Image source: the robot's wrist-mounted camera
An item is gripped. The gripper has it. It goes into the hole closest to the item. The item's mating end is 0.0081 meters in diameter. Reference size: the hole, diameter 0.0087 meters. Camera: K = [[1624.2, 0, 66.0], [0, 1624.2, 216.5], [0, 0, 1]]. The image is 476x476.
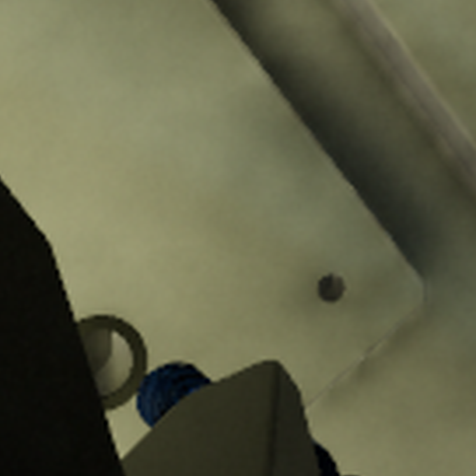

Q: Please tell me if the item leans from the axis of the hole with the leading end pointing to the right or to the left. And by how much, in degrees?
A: Unclear from this view: probably between 8° left and 28° right. I'd look again from closer, or from another side.

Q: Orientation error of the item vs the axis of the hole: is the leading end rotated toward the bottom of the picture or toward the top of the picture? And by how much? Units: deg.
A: Can't tell exactly from this view: probably between 13° up and 23° down. I'd look again from closer, or from another side.

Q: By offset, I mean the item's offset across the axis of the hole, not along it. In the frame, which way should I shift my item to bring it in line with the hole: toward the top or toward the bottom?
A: bottom

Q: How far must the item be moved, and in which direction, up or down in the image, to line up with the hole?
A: 3.8 mm down
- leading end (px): (170, 395)
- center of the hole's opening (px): (99, 364)
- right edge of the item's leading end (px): (206, 391)
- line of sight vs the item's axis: 29°
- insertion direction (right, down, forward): [-0.23, -0.16, 0.96]
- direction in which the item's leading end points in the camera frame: [-0.30, -0.24, 0.92]
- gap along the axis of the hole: 28.5 mm
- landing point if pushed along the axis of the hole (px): (103, 334)
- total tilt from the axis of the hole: 6°
